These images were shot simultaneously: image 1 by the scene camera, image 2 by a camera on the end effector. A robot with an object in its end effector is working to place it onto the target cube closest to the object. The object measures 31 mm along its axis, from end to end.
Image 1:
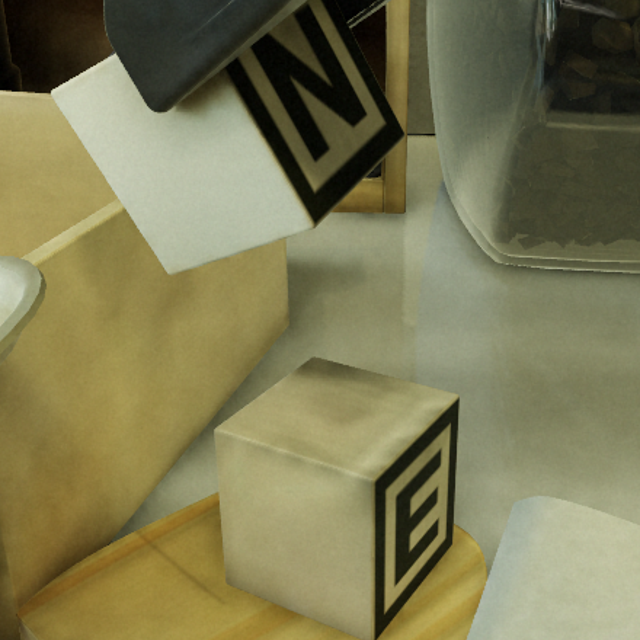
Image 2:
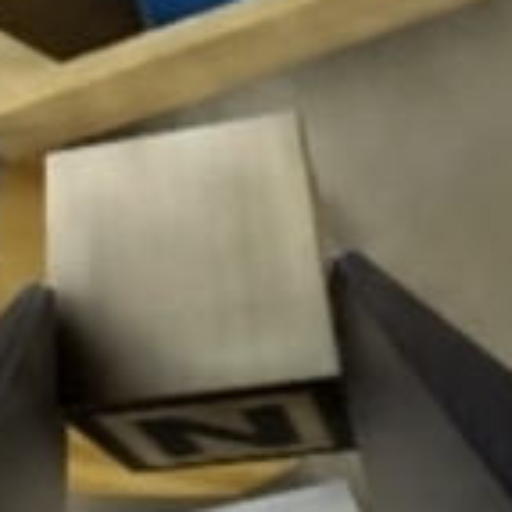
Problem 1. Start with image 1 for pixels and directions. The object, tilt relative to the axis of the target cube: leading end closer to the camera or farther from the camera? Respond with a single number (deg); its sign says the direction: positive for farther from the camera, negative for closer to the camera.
-4
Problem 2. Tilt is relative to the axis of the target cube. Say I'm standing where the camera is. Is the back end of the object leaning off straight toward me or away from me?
Away
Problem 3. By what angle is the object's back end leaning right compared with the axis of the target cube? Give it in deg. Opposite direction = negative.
-28
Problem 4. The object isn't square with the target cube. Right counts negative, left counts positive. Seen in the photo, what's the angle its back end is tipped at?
28°
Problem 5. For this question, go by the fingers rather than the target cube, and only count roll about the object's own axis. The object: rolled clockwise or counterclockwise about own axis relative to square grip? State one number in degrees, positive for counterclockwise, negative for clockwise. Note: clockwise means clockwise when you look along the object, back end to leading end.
-1
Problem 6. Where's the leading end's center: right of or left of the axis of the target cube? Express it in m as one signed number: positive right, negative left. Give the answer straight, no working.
-0.0073
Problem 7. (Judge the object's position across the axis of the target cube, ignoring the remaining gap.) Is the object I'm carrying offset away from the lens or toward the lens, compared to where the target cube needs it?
It's offset away from the lens.
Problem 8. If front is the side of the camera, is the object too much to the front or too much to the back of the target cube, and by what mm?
Too much to the back, 3.2 mm.
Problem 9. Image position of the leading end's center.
(288, 206)
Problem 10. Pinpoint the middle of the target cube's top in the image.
(340, 409)
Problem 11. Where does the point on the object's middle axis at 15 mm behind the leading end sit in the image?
(237, 117)
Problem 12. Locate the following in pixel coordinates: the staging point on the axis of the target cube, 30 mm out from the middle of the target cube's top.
(338, 233)
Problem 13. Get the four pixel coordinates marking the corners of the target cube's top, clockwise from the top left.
(212, 426), (313, 353), (461, 393), (374, 481)
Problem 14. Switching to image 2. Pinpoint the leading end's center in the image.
(233, 345)
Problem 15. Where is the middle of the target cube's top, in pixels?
(230, 372)
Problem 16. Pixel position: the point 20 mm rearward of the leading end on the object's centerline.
(202, 289)
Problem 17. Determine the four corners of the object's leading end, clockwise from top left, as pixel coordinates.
(120, 256), (329, 224), (368, 451), (130, 476)
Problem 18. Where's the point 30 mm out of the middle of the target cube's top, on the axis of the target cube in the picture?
(248, 403)
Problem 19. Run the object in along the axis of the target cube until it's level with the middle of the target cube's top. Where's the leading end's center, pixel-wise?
(216, 323)
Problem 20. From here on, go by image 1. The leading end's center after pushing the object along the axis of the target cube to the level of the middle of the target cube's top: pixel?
(294, 400)
